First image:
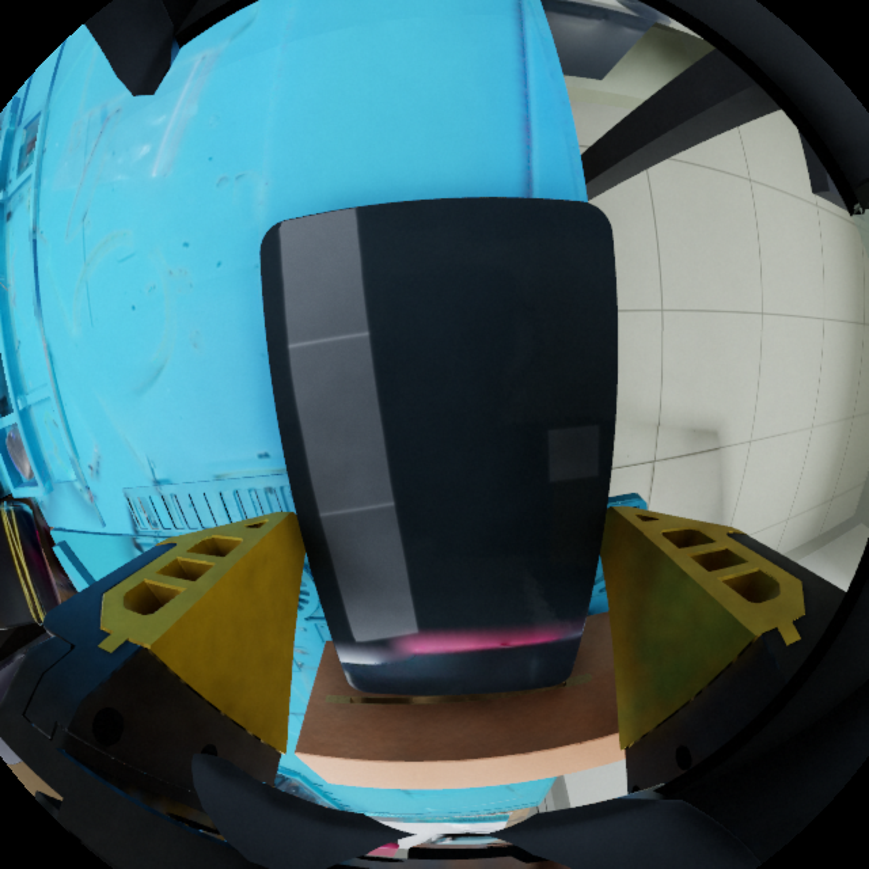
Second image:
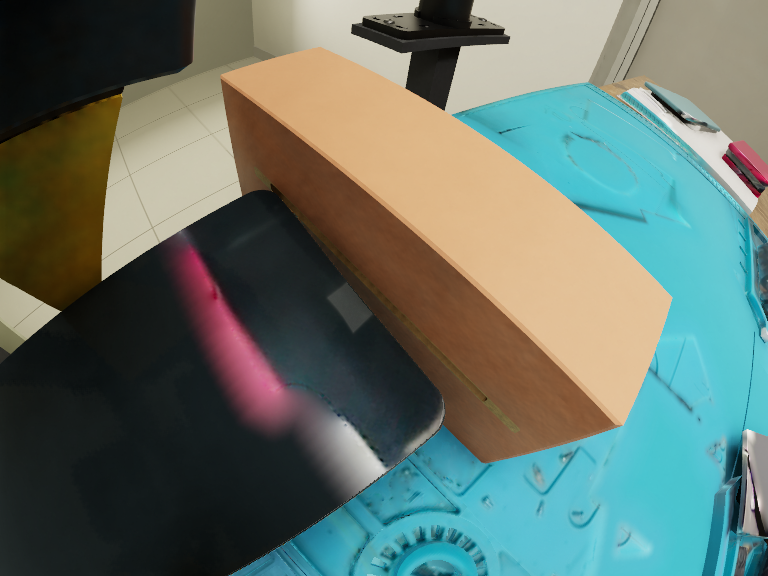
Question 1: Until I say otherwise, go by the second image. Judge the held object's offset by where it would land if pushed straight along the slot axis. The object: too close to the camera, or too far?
Too far
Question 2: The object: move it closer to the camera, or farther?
Closer
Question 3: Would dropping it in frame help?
Yes
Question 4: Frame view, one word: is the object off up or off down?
up
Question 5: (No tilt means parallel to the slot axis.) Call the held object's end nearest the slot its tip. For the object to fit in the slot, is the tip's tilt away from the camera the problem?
No
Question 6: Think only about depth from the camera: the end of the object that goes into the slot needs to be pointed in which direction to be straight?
Away from the camera
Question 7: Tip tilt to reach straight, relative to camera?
5° away from the camera.
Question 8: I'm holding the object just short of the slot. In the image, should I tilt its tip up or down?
Up
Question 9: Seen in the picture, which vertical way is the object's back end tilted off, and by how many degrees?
Up, 2°
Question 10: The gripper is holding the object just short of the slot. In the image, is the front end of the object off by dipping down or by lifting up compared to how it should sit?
down
